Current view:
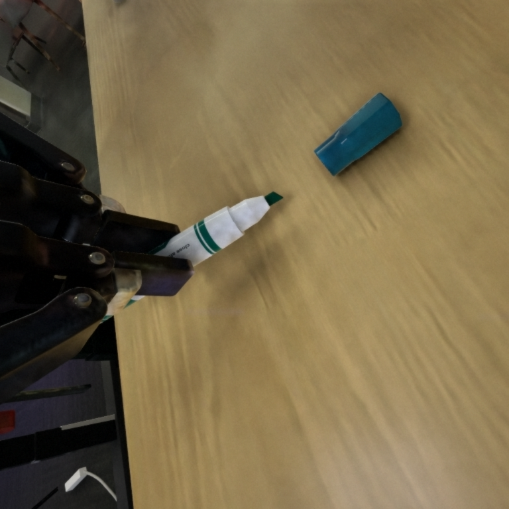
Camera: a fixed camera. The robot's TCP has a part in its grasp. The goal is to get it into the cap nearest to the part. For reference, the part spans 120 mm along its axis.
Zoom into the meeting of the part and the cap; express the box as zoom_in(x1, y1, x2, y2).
zoom_in(230, 140, 350, 260)
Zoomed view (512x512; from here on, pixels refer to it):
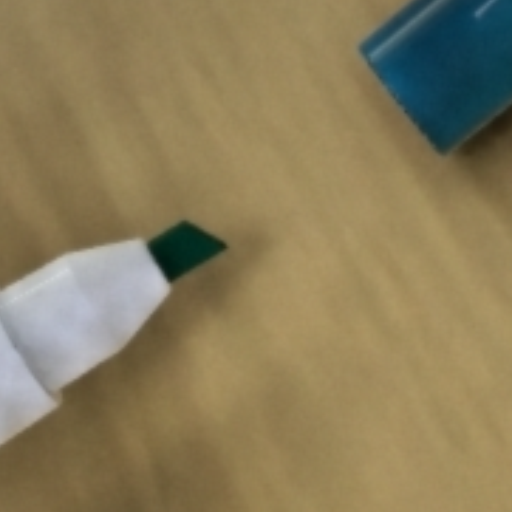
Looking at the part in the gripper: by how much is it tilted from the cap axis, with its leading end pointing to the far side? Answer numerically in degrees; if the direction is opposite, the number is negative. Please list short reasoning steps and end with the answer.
If it were straight, the part would be seen about 98° from end-on
It's seen about 90° from end-on
Its tail end leans 98 - 90 = 8° to the near side, so its leading end points to the far side
So: 8
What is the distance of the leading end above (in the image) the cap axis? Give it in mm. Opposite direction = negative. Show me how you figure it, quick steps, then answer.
Leading end at (220, 234), cap at (399, 103)
Gap along the axis ≈ 22.7 mm
Pushed straight in, it lands at (391, 92)
Its miss has a component of 13.5 px toward the top of the picture
Scale that way ≈ 9.72 px/mm
Offset = 13.5 / 9.72 = 1.4 mm
So: 1.4
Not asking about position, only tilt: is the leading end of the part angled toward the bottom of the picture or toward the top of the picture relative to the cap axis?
Down
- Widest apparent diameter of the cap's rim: 126 px
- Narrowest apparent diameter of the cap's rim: 2 px
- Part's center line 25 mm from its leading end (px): (26, 351)
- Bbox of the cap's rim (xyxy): [360, 53, 437, 152]
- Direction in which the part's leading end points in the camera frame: [0.85, -0.49, -0.17]
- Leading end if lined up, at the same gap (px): (229, 243)
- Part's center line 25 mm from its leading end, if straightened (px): (52, 374)
